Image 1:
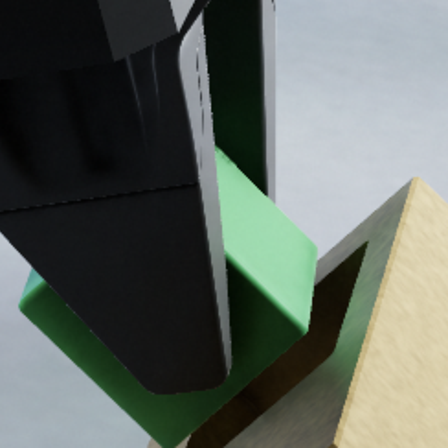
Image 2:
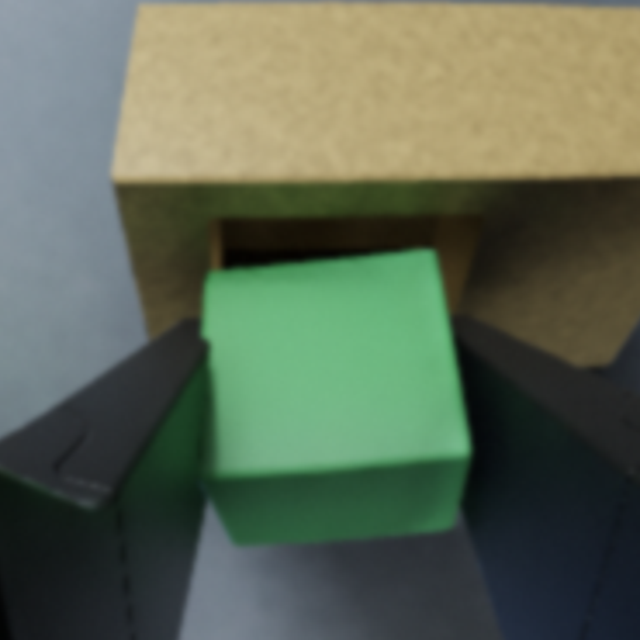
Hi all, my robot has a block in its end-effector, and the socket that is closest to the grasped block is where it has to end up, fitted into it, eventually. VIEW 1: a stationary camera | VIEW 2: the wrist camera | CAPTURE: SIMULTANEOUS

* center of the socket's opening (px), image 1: (270, 363)
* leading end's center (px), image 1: (252, 356)
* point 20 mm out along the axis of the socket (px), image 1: (162, 261)
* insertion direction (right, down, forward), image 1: [0.72, 0.68, 0.09]
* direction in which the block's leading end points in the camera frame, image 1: [0.71, 0.69, 0.11]
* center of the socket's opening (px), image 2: (340, 286)
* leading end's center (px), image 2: (327, 306)
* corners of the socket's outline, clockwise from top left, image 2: (206, 217), (487, 213), (445, 339), (218, 344)
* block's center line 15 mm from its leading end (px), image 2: (334, 405)
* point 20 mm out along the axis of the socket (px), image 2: (349, 421)
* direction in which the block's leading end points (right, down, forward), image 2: [-0.01, -0.71, 0.70]
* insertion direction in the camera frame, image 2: [0.01, -0.73, 0.69]
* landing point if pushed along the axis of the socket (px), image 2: (326, 295)
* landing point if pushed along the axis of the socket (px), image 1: (262, 366)
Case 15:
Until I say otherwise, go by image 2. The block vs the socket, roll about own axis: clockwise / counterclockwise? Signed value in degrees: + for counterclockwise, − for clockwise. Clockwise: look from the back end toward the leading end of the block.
+7
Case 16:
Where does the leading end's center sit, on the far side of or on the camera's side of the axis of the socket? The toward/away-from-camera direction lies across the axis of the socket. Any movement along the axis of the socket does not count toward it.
far side
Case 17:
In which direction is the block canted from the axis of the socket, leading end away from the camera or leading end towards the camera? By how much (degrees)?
1° away
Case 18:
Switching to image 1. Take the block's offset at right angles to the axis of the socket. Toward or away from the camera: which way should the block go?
Toward the camera
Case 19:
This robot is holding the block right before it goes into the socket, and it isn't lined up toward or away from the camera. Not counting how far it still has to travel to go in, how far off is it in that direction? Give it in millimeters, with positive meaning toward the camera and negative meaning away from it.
-2.5 mm
